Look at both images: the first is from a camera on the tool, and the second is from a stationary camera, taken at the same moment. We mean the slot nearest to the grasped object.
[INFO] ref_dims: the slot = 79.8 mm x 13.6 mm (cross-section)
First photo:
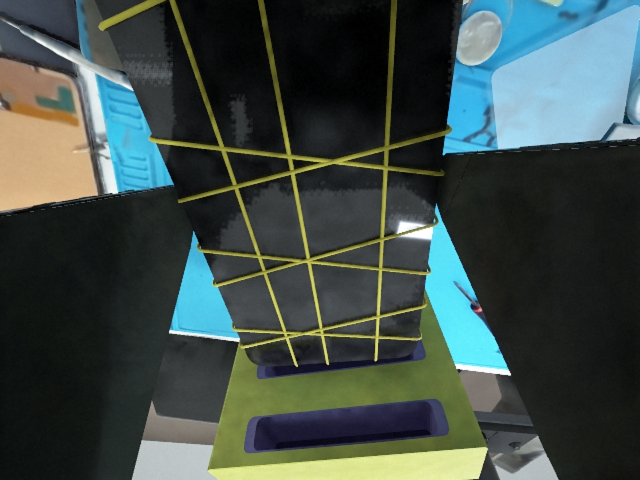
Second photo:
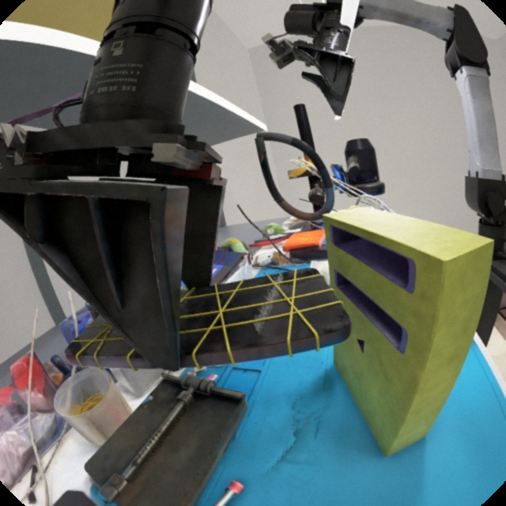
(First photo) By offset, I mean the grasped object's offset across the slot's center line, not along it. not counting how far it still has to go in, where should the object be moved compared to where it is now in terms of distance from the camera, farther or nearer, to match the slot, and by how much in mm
farther, 11.2 mm

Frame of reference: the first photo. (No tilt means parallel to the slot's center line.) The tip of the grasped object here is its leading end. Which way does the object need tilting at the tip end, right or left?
Right
